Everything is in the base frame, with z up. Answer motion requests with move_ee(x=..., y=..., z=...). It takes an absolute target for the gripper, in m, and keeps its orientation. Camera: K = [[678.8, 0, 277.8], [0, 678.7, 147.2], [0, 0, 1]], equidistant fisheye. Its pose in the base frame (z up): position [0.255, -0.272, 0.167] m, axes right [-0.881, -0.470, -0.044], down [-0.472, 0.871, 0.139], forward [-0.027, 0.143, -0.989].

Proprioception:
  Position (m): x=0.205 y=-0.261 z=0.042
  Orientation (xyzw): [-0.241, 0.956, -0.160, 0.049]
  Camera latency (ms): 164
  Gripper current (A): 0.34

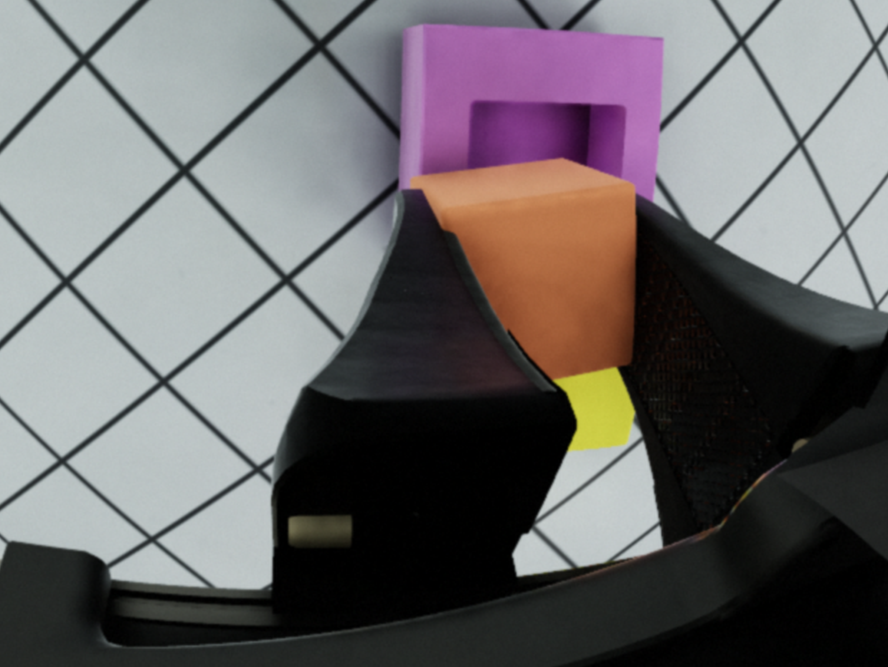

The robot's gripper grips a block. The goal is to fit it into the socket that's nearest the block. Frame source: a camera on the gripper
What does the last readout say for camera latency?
164 ms
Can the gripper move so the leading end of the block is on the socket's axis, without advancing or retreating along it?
move_ee(x=0.201, y=-0.277, z=0.042)
